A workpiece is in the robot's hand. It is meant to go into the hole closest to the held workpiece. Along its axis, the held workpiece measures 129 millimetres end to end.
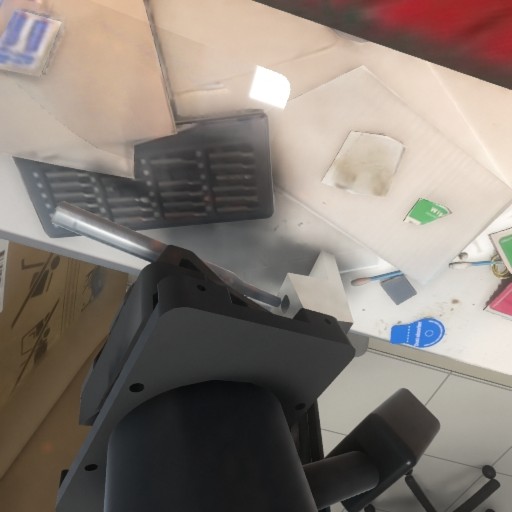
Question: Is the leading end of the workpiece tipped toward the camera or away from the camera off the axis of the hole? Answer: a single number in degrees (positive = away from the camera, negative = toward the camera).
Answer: -1

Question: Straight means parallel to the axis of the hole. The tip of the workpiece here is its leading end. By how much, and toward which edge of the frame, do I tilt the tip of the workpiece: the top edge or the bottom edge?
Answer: 13° toward the top edge

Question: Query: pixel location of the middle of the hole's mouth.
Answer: [285, 304]

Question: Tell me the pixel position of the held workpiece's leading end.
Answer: [279, 303]

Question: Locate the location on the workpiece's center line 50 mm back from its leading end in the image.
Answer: [202, 271]

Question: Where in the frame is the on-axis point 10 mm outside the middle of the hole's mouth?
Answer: [269, 302]

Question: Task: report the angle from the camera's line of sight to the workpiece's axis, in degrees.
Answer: 66 degrees

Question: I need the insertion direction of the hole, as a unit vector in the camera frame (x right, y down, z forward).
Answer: [0.92, 0.17, 0.35]

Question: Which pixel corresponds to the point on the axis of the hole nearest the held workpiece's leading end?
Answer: [280, 303]

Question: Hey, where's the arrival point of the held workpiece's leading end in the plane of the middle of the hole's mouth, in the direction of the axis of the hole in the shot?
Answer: [284, 303]
